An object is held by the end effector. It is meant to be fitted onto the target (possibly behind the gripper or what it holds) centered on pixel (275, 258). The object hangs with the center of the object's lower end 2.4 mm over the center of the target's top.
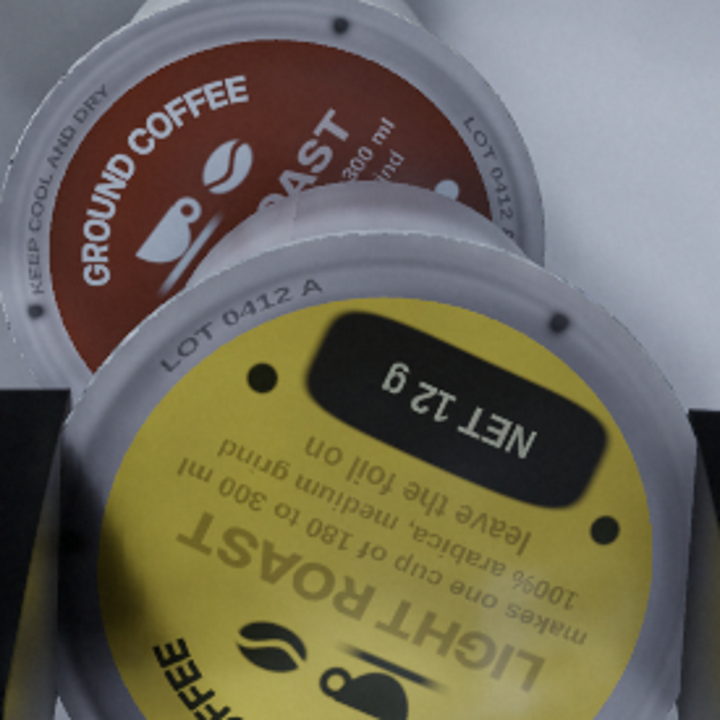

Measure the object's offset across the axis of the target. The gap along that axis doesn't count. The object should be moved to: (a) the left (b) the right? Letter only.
a
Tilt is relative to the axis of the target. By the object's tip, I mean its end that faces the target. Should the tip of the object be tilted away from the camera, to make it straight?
No
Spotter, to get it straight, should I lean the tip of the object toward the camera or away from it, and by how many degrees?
Toward the camera, 6°
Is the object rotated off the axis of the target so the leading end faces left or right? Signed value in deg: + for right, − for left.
0
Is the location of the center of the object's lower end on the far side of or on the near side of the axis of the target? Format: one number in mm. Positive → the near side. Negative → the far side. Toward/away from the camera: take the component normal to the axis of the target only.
-10.7
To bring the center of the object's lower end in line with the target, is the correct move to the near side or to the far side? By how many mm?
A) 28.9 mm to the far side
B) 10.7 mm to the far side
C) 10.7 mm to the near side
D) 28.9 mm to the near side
C
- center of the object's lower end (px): [364, 373]
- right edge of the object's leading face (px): [564, 363]
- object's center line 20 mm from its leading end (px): [369, 448]
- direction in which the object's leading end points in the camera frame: [-0.10, -0.13, 0.99]
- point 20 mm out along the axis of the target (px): [274, 346]
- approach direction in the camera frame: [-0.11, -0.23, 0.97]
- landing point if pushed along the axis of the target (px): [363, 362]
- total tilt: 6°
